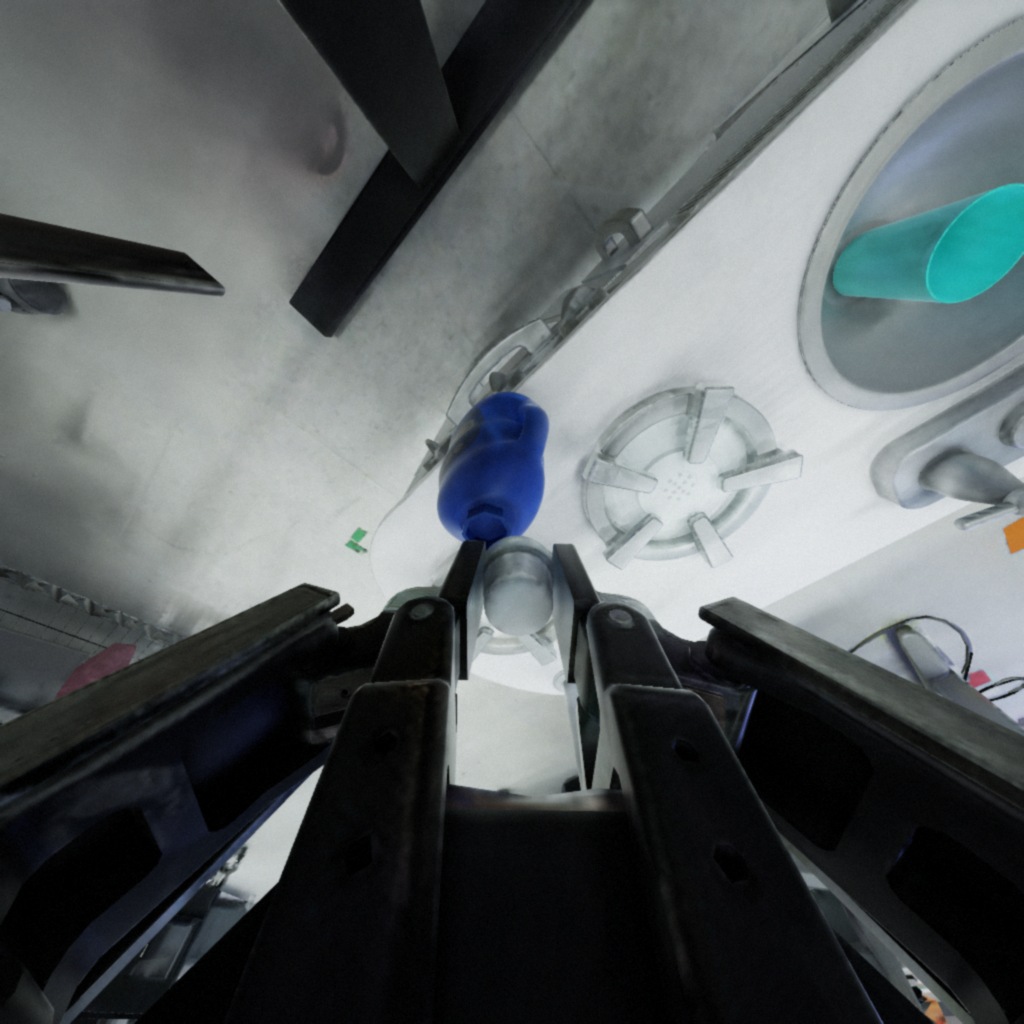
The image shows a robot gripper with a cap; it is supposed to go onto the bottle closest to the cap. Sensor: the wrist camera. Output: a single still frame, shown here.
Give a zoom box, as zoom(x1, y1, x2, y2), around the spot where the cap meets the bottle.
zoom(400, 440, 590, 630)
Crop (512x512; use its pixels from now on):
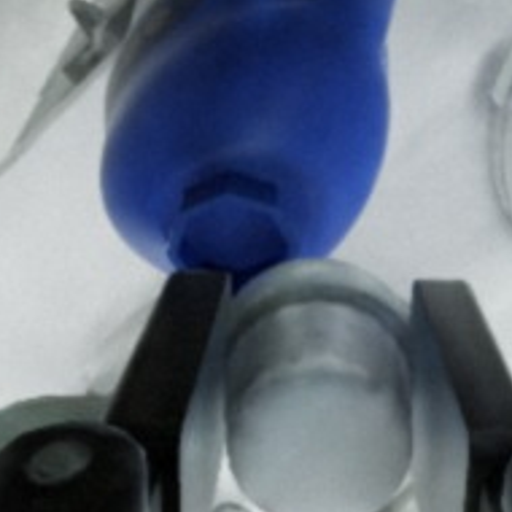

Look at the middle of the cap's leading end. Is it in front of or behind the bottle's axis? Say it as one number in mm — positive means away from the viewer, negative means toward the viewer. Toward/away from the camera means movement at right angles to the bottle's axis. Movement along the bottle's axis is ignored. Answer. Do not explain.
-1.1

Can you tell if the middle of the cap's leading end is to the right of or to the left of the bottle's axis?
Right

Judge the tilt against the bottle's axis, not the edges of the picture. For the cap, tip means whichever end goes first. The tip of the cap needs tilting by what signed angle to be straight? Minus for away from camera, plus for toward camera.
+14.2°

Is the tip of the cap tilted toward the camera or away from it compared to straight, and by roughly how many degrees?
Away from the camera, 14.2°

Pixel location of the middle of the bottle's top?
(232, 251)

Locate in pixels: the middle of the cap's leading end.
(316, 347)

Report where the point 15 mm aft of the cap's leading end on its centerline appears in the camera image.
(318, 408)

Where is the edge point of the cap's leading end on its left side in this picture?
(217, 344)

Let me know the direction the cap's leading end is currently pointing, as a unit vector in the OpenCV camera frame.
[0.00, -0.29, 0.96]

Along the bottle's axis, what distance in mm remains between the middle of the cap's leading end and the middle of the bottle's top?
22.4 mm

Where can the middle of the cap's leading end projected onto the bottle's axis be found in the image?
(223, 352)

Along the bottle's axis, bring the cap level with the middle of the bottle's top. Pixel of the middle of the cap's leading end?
(311, 247)
